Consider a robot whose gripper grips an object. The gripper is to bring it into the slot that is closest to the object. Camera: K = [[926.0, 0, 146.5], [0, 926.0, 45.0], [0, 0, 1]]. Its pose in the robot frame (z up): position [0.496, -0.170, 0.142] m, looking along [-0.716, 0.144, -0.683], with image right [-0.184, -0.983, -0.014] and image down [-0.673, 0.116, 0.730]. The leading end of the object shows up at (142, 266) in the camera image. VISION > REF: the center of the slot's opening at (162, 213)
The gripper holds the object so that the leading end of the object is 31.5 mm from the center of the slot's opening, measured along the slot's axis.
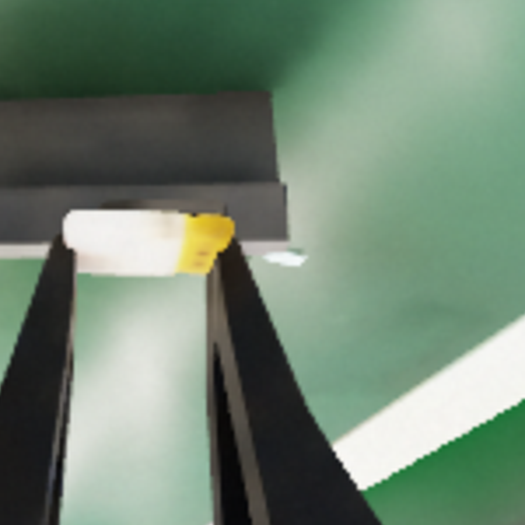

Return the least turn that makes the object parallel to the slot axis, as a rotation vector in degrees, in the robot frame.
[-4, -8, 7]
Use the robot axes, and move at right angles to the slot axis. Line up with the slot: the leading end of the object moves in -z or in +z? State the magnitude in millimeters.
-z, 13 mm
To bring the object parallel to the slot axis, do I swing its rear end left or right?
left
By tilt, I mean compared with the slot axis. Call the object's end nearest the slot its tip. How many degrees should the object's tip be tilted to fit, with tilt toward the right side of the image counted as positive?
8°
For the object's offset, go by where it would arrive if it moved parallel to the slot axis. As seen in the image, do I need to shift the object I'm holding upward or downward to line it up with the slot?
upward
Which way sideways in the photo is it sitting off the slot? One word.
left
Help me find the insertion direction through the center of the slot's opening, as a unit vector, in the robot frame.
[-0.92, 0.10, -0.38]
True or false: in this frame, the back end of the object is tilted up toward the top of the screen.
True
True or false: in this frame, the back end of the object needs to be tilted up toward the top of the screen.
False
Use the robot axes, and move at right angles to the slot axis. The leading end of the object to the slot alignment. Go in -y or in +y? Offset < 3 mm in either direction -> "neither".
neither
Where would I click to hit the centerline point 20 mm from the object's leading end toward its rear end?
(149, 225)
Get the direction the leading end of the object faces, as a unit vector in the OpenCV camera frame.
[-0.05, 0.49, 0.87]
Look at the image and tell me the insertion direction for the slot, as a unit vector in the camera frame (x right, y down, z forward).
[0.08, 0.36, 0.93]
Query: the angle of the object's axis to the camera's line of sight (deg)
17°
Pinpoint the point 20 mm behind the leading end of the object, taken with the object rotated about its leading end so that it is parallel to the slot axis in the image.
(130, 246)
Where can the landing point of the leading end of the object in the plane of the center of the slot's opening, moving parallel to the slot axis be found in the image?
(155, 288)
